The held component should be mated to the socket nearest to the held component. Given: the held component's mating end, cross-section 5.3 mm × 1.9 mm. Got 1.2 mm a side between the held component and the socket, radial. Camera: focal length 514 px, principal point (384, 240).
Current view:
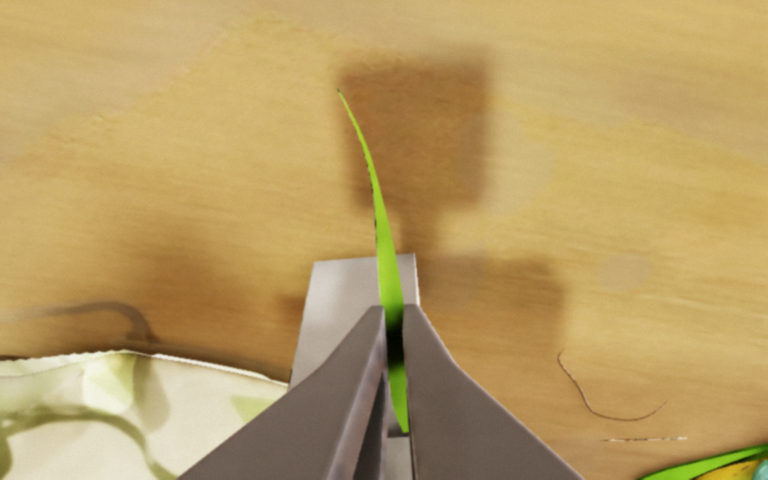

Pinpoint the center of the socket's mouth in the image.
(396, 429)

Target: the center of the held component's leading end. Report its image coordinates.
(406, 429)

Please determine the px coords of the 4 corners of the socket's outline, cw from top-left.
(381, 423), (411, 421), (411, 436), (380, 438)

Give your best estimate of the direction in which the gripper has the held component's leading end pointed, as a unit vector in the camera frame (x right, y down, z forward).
[0.12, 0.90, 0.42]

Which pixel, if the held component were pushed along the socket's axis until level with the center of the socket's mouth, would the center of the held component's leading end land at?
(407, 435)

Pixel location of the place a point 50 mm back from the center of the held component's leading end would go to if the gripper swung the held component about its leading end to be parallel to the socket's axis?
(382, 271)

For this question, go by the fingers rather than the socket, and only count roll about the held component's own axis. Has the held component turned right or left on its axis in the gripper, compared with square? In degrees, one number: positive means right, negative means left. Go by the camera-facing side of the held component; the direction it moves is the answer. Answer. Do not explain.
11

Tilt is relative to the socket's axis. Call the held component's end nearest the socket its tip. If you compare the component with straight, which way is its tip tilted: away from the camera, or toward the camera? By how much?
Toward the camera, 11 degrees

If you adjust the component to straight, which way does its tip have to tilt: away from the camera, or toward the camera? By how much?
Away from the camera, 11 degrees

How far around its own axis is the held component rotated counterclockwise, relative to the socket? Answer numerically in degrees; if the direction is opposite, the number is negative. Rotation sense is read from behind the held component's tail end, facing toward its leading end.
11

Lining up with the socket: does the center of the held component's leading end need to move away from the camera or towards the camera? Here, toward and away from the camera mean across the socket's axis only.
Away

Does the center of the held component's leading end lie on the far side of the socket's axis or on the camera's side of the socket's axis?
Camera's side
